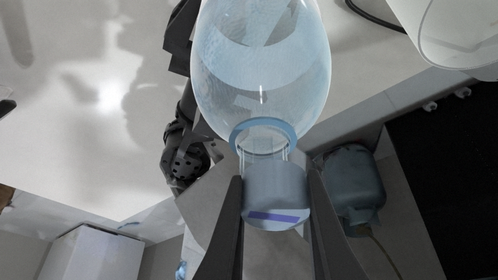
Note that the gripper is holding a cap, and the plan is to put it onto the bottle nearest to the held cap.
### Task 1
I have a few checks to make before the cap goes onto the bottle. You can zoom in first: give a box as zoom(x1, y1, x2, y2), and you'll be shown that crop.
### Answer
zoom(210, 110, 340, 240)
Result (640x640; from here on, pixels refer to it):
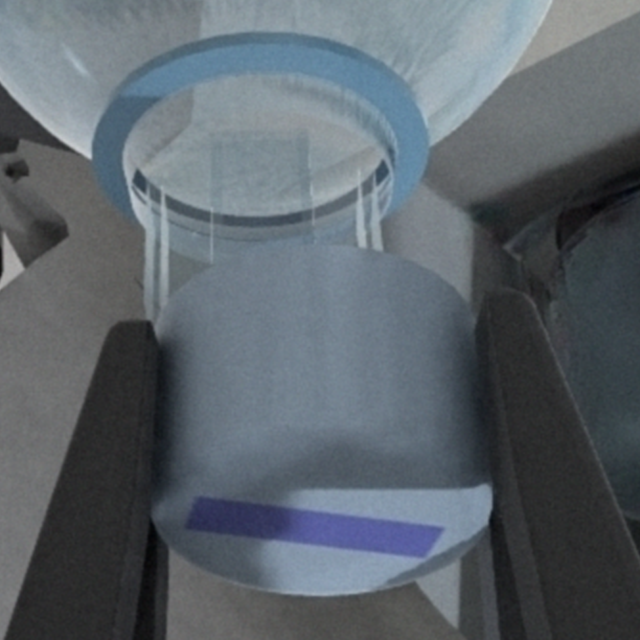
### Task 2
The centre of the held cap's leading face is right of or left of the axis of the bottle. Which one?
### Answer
right
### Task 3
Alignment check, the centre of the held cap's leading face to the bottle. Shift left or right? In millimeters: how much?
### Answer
left, 4 mm
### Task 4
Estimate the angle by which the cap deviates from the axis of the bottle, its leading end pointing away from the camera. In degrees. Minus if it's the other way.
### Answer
4
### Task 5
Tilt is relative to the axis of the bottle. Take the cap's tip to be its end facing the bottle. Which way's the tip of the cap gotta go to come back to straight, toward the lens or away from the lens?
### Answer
Toward
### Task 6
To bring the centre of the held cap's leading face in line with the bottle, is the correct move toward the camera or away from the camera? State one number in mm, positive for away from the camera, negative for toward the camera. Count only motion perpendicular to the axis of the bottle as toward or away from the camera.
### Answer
-1
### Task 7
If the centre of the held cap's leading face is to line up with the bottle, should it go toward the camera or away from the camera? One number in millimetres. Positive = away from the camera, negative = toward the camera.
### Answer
-1
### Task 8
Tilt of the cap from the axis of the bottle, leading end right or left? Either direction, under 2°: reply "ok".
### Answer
ok
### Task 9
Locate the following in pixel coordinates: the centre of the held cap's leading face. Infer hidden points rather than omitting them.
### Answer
x=314, y=345
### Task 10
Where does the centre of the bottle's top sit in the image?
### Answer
x=266, y=324
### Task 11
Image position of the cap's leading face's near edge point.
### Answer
x=311, y=243
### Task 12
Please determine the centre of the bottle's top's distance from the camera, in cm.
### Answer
12.5 cm
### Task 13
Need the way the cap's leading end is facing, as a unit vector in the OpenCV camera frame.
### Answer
[0.03, -0.73, 0.68]
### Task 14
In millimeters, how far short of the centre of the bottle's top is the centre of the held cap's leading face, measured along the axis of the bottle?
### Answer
2 mm
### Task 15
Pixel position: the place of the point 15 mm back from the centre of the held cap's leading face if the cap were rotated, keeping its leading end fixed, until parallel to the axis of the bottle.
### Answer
x=324, y=504
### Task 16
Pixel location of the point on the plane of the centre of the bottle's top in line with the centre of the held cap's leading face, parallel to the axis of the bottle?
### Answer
x=312, y=326
